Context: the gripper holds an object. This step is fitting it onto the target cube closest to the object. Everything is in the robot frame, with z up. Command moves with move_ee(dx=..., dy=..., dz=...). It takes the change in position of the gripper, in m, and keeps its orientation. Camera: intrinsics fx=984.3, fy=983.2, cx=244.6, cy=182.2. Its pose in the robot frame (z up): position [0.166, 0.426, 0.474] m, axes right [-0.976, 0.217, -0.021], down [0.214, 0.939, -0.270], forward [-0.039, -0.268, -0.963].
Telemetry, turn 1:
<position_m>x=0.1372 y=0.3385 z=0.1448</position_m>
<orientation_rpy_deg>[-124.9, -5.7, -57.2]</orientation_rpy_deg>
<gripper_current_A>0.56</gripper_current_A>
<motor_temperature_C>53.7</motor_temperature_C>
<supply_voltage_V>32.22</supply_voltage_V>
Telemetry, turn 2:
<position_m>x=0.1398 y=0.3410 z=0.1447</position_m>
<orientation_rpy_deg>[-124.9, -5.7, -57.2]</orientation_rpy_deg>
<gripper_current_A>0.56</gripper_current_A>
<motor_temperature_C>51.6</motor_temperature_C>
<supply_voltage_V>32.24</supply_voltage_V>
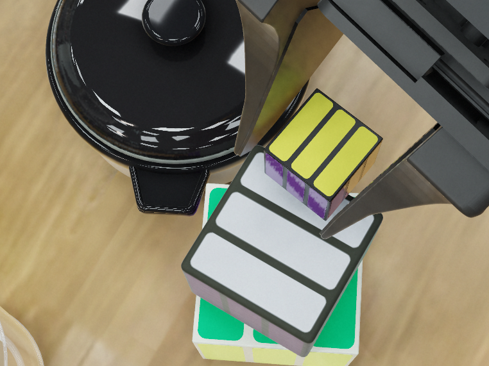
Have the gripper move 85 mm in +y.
move_ee(dx=0.0000, dy=0.0850, dz=0.0000)
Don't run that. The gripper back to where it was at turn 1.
move_ee(dx=-0.0026, dy=-0.0025, dz=0.0001)
